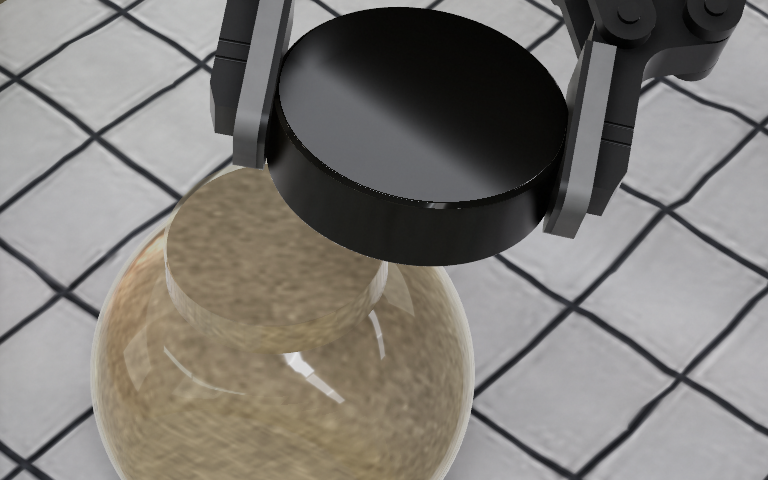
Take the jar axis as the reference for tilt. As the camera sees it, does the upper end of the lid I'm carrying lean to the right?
Yes

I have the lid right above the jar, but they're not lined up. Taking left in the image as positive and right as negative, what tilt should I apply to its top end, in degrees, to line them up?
8°

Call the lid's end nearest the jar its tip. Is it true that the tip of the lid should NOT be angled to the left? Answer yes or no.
yes

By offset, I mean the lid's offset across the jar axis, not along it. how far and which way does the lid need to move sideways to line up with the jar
30.8 mm left

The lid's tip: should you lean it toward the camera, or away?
away

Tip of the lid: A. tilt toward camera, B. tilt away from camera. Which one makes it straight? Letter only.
B

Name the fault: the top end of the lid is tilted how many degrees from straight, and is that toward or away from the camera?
3 degrees away from the camera

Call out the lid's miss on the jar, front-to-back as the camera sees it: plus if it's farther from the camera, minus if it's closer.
-8.6 mm

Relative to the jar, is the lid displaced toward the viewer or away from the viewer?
Toward the viewer
